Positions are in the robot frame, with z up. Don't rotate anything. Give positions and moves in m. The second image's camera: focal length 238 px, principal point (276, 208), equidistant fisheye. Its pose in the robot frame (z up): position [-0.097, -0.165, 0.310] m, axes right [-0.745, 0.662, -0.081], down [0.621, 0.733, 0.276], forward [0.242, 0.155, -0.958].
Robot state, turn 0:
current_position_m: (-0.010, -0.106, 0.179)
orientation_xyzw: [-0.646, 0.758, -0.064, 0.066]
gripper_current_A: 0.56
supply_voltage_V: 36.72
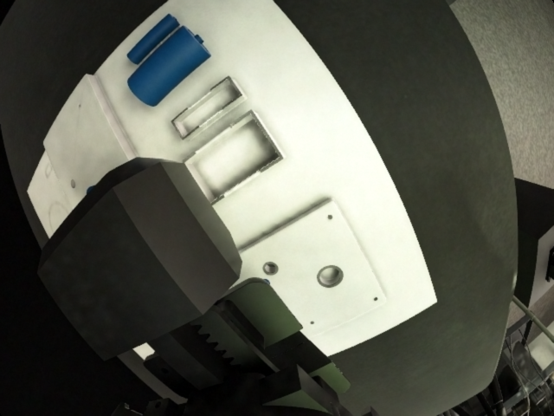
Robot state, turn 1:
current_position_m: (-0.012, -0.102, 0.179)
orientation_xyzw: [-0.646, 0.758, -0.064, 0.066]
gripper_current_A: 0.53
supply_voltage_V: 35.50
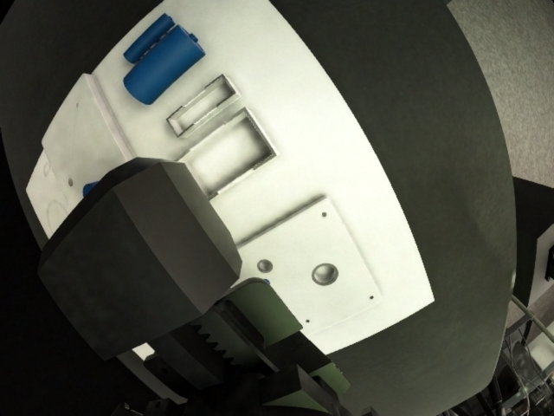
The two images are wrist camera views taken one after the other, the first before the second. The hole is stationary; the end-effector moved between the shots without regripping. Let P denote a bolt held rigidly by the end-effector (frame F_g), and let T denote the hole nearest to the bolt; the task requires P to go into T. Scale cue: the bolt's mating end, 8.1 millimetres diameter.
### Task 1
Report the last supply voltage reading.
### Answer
35.50 V
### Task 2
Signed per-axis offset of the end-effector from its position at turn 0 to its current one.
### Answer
(-0.002, 0.004, 0.000)
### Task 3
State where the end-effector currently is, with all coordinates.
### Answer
(-0.012, -0.102, 0.179)
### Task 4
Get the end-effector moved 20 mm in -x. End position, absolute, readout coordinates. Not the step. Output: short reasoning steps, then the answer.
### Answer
Now at (-0.012, -0.102, 0.179)
Move by (-0.020, 0.000, 0.000)
x: -0.012 - 0.020 = -0.032
y: -0.102 + 0.000 = -0.102
z: 0.179 + 0.000 = 0.179
=> (-0.032, -0.102, 0.179)
